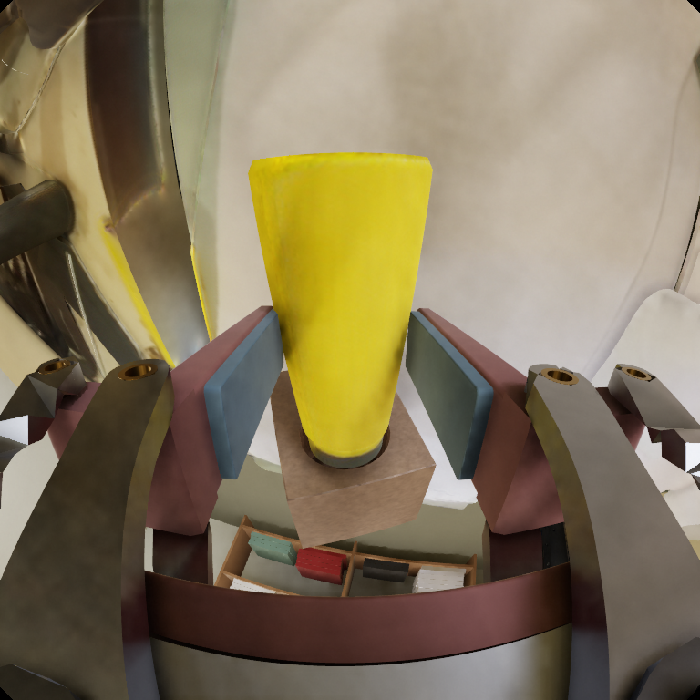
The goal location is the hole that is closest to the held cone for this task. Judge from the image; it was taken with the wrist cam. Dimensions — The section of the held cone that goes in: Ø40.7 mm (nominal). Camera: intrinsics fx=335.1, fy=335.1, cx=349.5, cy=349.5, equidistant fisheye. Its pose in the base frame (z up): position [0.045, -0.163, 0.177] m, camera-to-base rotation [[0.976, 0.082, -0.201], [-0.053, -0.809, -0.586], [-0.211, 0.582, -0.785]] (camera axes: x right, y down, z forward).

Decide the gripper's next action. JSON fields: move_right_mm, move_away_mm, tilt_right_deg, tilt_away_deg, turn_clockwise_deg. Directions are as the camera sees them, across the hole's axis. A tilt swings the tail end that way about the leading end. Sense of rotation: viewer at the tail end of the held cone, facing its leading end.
{"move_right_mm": -0.5, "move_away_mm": 13.6, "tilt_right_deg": 1, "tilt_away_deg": -5, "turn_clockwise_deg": 0}

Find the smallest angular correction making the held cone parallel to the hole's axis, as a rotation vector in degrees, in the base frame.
[5, 0, -2]

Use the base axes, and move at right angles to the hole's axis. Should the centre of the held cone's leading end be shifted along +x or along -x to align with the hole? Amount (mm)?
-x, 3.6 mm

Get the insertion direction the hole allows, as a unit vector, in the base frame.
[-0.06, -1.00, 0.00]

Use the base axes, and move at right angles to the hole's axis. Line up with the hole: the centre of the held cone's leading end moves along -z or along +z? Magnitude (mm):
-z, 13.1 mm
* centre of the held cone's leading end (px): (345, 439)
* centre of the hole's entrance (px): (344, 431)
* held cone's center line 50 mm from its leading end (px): (343, 341)
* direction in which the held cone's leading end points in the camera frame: [0.01, 0.85, 0.52]
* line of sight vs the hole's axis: 39.4°
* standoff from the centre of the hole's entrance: 10.6 mm
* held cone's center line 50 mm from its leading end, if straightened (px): (345, 348)
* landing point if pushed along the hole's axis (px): (345, 453)
